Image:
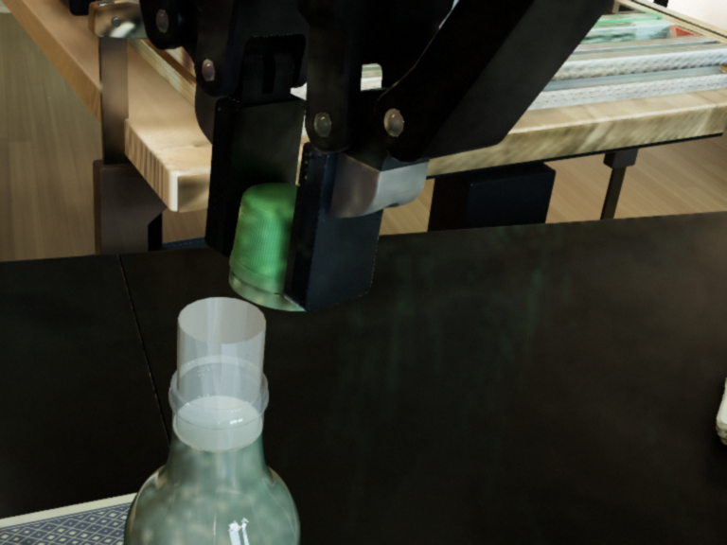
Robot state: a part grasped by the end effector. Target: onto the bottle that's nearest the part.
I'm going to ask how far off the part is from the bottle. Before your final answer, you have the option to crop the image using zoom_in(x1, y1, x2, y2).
zoom_in(140, 130, 440, 430)
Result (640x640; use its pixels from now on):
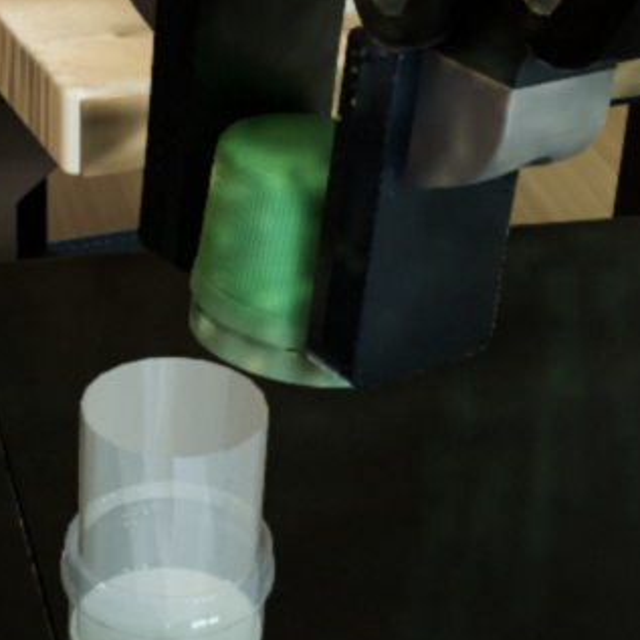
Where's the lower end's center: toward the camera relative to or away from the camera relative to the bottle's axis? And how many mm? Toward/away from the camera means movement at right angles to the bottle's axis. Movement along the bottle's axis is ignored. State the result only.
Away, 3 mm
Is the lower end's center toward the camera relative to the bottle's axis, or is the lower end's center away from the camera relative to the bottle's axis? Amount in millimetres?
Away, 3 mm
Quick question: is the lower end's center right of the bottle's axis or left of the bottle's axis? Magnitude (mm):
Right, 14 mm
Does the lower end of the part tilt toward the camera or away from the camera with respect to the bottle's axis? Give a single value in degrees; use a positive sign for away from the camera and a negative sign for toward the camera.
-5
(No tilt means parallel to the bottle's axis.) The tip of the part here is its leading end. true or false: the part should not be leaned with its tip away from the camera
false
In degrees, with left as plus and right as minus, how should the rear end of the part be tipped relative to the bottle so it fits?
+6°
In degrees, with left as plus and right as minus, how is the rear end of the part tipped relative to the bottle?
-6°
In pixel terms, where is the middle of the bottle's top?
(174, 404)
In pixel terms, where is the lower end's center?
(299, 336)
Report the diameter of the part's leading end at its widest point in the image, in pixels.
222 px
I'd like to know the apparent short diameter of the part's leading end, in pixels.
94 px
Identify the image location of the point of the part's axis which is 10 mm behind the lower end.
(314, 256)
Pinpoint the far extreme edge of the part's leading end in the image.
(298, 291)
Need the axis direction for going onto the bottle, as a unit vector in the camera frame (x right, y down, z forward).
[-0.10, 0.87, 0.49]
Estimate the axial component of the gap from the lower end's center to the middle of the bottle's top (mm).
8 mm
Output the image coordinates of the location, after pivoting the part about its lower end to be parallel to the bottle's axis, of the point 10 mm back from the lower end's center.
(304, 258)
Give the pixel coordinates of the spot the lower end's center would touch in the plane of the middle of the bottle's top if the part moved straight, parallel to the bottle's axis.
(295, 398)
